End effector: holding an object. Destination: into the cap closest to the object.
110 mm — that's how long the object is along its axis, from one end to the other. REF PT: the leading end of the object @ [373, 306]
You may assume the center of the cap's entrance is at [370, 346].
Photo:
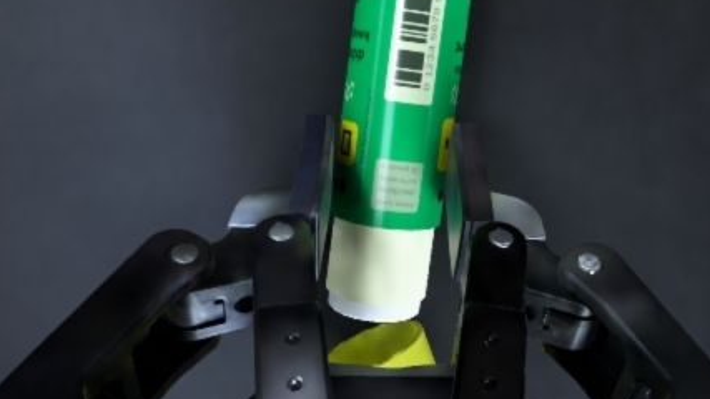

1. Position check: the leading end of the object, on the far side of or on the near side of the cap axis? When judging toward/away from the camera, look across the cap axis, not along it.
near side

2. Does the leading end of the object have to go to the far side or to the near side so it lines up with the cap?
far side

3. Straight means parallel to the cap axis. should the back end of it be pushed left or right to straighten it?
left

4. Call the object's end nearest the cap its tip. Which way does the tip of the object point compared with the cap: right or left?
Left

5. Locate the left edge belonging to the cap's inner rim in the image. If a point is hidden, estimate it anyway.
[323, 367]

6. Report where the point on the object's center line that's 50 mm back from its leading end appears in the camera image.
[397, 125]

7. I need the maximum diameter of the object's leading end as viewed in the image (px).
91 px

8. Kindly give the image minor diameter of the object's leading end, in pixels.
30 px

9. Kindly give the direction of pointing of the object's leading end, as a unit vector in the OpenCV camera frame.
[-0.14, 0.99, 0.07]

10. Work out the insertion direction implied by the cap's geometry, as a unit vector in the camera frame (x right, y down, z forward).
[0.33, 0.94, 0.12]

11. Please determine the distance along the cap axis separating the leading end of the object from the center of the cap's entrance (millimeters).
11.9 mm

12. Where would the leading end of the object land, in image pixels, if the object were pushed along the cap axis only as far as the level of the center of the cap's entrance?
[388, 346]
